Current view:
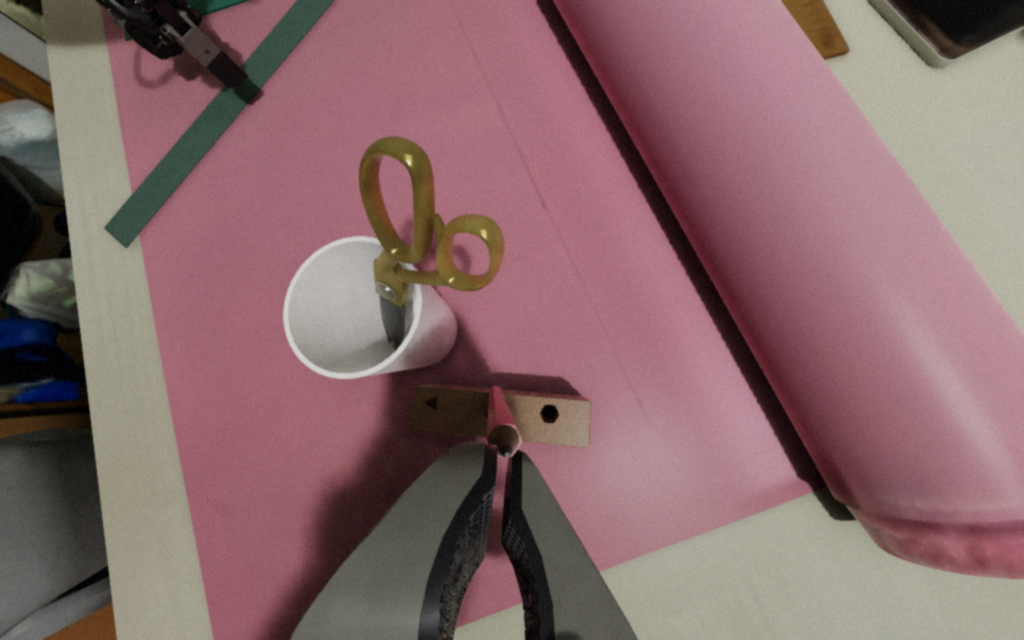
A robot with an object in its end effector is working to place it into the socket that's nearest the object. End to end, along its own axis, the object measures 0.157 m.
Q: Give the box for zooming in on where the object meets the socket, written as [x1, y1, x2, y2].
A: [450, 350, 550, 450]
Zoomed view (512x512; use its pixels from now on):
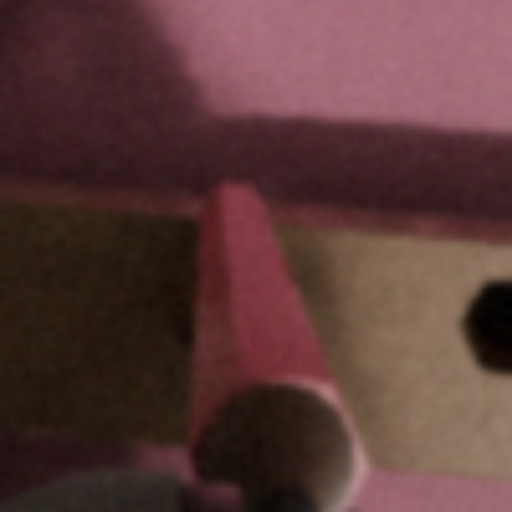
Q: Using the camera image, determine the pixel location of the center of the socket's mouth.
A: [203, 299]
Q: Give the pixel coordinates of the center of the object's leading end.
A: [233, 213]
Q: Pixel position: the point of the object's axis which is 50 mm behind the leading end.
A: [240, 252]
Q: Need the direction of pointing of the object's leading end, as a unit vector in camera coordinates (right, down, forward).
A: [-0.07, 0.14, 0.99]
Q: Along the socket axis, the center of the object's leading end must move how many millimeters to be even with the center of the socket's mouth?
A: Hard to tell from nearly end-on: roughly 0 to 20 mm. A side view would settle it.
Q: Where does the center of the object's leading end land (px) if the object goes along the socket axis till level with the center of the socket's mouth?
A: [236, 212]
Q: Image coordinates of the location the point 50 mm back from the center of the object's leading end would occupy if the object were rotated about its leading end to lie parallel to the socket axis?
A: [158, 238]
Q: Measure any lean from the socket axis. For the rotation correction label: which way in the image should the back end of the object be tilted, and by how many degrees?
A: Left, 10°
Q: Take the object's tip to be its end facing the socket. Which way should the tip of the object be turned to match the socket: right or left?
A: Right
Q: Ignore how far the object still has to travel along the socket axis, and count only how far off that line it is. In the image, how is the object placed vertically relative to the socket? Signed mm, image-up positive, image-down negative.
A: +12 mm
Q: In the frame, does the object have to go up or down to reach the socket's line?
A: It has to go down in the frame.
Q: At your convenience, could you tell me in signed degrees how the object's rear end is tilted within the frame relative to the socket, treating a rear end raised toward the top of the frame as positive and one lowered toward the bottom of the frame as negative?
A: -2°
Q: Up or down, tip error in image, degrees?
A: Up 2°
